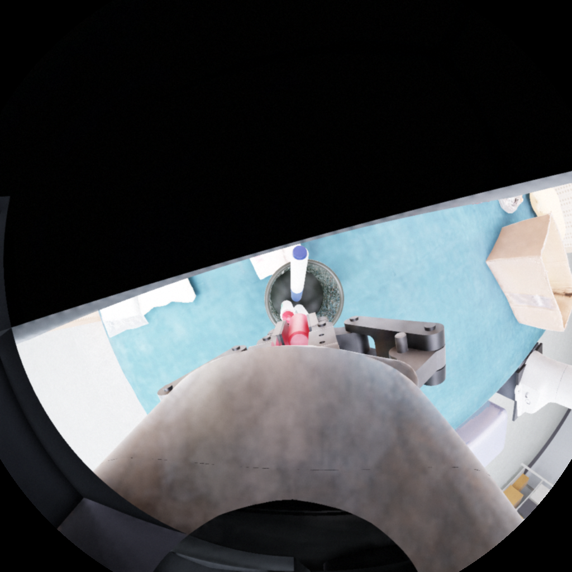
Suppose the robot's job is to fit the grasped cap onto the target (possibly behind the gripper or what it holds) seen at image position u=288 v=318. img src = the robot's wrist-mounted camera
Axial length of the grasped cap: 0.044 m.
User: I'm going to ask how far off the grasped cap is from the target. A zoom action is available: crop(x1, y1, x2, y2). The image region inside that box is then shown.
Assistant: crop(240, 270, 340, 370)
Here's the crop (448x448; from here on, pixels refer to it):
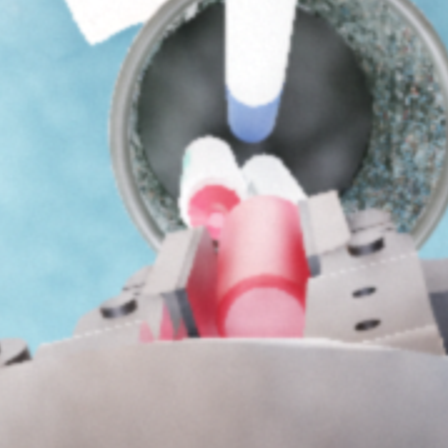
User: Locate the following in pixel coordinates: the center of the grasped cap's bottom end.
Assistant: (266, 240)
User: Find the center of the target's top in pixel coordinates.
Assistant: (216, 219)
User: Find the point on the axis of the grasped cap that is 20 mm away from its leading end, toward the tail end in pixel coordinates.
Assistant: (266, 273)
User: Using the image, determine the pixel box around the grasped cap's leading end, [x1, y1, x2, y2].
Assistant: [219, 194, 314, 285]
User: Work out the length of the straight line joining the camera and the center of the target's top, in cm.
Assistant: 21.8 cm
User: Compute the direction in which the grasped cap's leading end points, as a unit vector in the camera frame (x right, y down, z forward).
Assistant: [0.06, -0.12, 0.99]
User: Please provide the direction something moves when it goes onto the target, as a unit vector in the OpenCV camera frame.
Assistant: [-0.04, 0.00, 1.00]
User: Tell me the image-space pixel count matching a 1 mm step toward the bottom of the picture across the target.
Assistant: 4.7
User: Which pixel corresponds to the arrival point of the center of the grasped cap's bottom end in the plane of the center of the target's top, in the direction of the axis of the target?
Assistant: (253, 218)
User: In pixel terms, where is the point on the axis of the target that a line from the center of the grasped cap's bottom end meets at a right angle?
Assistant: (225, 241)
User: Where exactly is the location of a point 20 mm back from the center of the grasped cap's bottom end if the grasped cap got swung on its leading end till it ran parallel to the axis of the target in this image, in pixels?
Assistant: (279, 260)
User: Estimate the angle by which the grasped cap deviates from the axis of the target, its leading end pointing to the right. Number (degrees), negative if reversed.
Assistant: +6
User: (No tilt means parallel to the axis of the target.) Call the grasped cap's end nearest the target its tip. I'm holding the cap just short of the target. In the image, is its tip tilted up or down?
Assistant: Up
